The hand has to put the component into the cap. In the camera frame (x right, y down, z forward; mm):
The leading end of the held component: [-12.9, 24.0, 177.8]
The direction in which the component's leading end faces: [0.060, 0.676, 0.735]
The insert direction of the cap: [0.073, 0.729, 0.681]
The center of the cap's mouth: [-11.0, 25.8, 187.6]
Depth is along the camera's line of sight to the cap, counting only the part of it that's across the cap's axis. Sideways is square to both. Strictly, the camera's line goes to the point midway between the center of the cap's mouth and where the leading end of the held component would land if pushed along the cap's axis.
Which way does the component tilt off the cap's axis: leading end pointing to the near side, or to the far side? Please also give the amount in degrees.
far side, 4°

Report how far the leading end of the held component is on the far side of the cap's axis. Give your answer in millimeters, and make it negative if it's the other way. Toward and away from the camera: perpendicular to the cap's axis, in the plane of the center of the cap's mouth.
-5.6

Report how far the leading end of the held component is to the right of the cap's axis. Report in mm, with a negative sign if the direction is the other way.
-2.4
